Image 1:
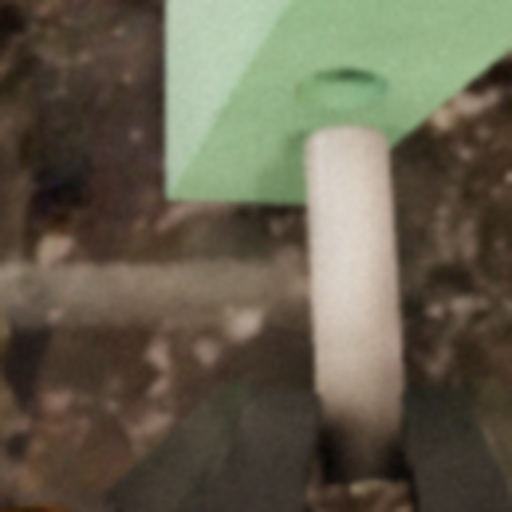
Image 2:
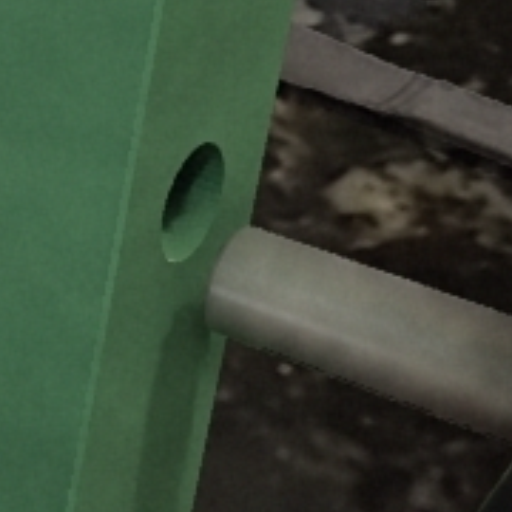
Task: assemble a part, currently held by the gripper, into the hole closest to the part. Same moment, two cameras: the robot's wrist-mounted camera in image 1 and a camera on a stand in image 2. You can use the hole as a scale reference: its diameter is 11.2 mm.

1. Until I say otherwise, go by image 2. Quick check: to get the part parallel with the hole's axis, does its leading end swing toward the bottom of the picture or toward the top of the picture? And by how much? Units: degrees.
0°
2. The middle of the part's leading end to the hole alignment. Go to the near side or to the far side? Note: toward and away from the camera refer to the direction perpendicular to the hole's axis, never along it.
near side
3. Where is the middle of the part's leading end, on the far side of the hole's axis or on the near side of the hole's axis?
far side
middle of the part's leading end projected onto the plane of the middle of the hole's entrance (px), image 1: (344, 114)
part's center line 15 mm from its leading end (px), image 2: (375, 330)
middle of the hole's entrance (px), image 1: (341, 89)
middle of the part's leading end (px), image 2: (226, 276)
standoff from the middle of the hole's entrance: 3.2 mm
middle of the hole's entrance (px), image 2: (193, 202)
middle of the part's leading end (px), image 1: (346, 137)
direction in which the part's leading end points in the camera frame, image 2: [-0.86, -0.29, 0.42]
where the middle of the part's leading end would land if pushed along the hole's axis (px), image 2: (195, 265)
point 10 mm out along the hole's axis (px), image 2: (292, 236)
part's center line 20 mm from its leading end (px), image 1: (354, 289)
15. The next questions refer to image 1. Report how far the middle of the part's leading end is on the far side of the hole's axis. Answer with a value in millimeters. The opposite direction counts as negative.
7.5
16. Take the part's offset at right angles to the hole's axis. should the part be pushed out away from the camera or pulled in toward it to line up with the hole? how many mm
pulled in toward the camera, 7.5 mm
